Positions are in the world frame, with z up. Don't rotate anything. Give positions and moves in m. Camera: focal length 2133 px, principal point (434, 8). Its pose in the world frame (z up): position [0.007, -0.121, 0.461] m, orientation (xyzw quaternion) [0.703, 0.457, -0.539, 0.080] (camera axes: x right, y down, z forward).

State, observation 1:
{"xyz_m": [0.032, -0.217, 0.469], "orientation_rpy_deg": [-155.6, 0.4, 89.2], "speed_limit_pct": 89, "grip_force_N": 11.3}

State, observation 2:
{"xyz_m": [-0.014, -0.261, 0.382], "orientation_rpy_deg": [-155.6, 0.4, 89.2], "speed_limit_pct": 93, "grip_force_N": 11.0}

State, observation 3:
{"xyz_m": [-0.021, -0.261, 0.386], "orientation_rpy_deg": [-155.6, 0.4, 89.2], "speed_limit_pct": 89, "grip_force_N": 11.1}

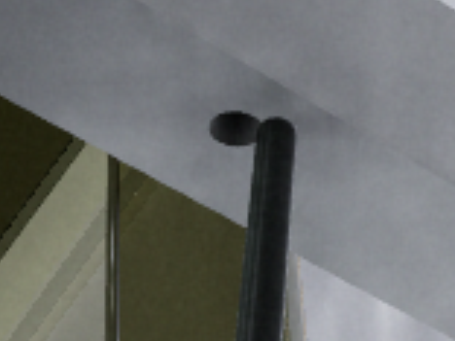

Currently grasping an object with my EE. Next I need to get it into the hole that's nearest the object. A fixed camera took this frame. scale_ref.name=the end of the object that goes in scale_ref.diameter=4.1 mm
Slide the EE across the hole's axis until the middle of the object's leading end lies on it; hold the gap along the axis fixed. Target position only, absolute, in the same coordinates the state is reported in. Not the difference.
[-0.021, -0.265, 0.388]

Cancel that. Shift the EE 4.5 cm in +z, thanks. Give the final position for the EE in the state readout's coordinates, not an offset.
[-0.021, -0.261, 0.431]

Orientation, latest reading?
[-155.6, 0.4, 89.2]
